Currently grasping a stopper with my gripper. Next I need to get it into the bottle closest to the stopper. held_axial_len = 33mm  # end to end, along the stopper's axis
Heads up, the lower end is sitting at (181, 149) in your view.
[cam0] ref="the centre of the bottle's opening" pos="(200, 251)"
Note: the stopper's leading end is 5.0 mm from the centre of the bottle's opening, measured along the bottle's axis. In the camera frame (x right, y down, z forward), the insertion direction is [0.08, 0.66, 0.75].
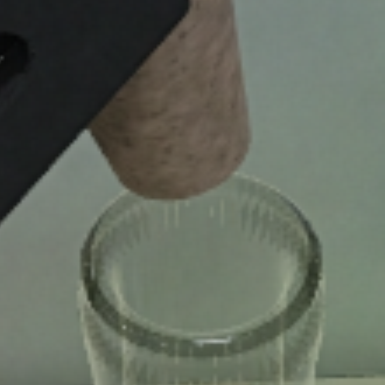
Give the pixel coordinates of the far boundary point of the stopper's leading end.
(179, 97)
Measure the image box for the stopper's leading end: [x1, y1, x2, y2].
[112, 95, 252, 206]
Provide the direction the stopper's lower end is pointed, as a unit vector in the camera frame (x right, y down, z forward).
[0.28, 0.60, 0.75]
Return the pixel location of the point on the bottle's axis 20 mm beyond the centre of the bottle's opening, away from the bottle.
(196, 126)
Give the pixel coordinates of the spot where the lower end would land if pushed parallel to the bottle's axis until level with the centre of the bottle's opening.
(183, 178)
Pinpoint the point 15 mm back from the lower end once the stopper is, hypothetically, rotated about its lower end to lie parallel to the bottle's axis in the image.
(177, 52)
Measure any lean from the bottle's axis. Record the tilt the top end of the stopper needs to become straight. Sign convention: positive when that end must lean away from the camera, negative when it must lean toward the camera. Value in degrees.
2.9°
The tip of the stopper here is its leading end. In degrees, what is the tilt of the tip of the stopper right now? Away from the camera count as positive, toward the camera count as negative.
+2.9°
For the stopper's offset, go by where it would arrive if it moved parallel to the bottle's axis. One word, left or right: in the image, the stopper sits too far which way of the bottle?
left
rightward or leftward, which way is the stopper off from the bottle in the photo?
leftward
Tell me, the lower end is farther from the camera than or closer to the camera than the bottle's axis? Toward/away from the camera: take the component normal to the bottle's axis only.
farther
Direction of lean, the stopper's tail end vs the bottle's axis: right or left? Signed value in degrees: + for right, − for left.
-11.2
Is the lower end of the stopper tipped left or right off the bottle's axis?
right
